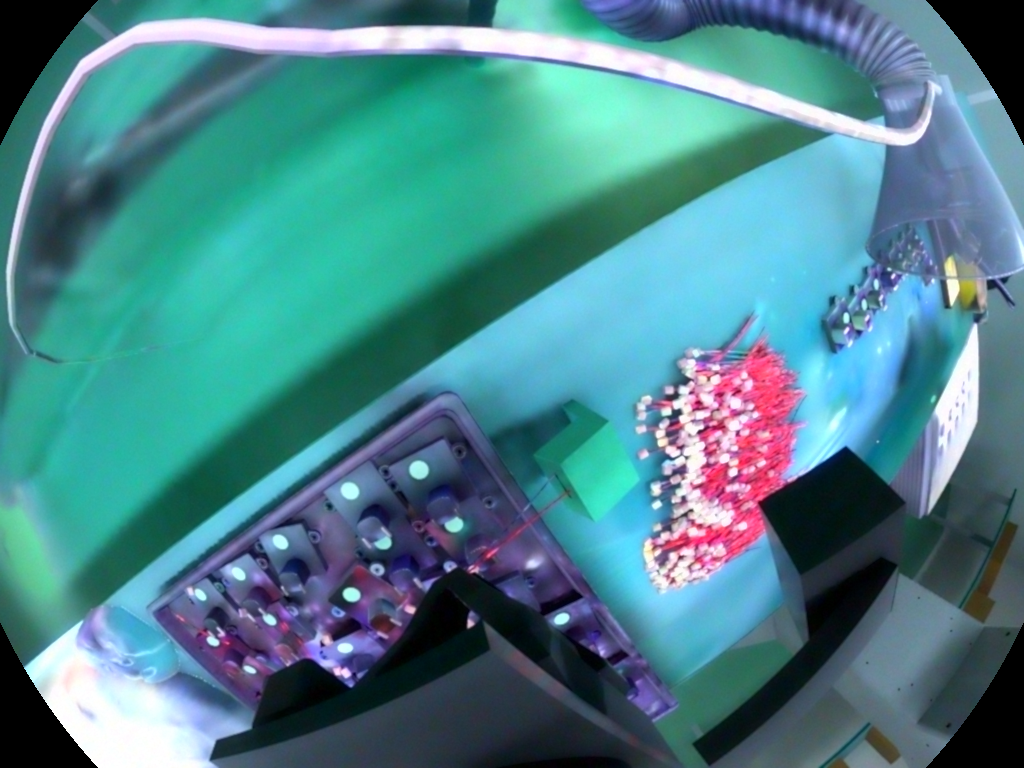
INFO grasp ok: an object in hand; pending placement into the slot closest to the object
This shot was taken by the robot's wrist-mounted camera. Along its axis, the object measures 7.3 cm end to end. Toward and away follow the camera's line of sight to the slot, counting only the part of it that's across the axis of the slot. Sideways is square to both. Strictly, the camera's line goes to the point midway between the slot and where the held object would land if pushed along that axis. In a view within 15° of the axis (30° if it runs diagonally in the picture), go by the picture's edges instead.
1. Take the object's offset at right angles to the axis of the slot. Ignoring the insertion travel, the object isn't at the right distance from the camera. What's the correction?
Move it farther from the camera.
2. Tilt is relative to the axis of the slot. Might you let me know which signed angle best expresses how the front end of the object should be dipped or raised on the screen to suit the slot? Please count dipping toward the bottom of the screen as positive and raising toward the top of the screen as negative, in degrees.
+3°
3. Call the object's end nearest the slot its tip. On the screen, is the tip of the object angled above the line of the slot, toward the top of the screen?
Yes
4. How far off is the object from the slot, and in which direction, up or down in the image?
1.8 mm up
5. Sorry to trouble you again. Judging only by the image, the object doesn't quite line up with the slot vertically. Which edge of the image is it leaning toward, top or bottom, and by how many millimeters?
Top, 1.8 mm
